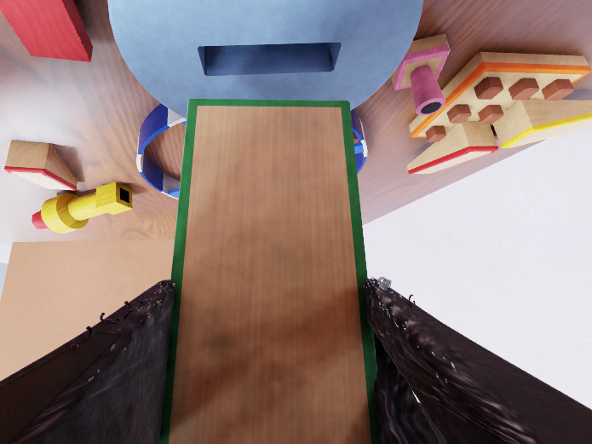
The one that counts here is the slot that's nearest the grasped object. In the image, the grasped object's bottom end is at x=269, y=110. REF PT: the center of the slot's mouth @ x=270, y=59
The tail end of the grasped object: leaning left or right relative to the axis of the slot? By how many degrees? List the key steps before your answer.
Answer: Leading end at x=269, y=110
50 mm back along its center line: x=269, y=227
If it were straight, that would be at x=279, y=226
The difference has a component of 9.7 px left
At about 2.75 px/mm, that's 9.7 / 2.75 = 3.5 mm
Its tail end leans asin(3.5 / 50) = 4° that way, so its leading end points right
Final answer: left, 4°

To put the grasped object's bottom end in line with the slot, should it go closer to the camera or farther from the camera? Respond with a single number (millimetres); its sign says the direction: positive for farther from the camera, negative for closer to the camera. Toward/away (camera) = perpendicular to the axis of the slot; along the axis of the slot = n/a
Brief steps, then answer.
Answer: Leading end at x=269, y=110, slot at x=270, y=59
Gap along the axis ≈ 33.3 mm
Pushed straight in, it lands at x=264, y=48
Its miss has a component of 12.0 px closer to the camera
Scale that way ≈ 1.77 px/mm
Offset = 12.0 / 1.77 = 6.8 mm
Final answer: +6.8

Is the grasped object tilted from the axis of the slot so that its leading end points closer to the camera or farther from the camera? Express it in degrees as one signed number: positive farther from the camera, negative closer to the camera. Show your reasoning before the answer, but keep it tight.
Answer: Leading end at x=269, y=110
50 mm back along its center line: x=269, y=227
If it were straight, that would be at x=279, y=226
The difference has a component of 0.4 px farther from the camera
At about 0.67 px/mm, that's 0.4 / 0.67 = 0.6 mm
Its tail end leans asin(0.6 / 50) = 1° that way, so its leading end points closer to the camera
Final answer: -1
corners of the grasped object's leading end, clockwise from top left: x=187, y=96, x=350, y=98, x=340, y=122, x=197, y=120
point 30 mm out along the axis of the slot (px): x=275, y=113
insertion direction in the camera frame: [-0.08, -0.95, 0.31]
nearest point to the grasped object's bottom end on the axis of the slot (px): x=275, y=119
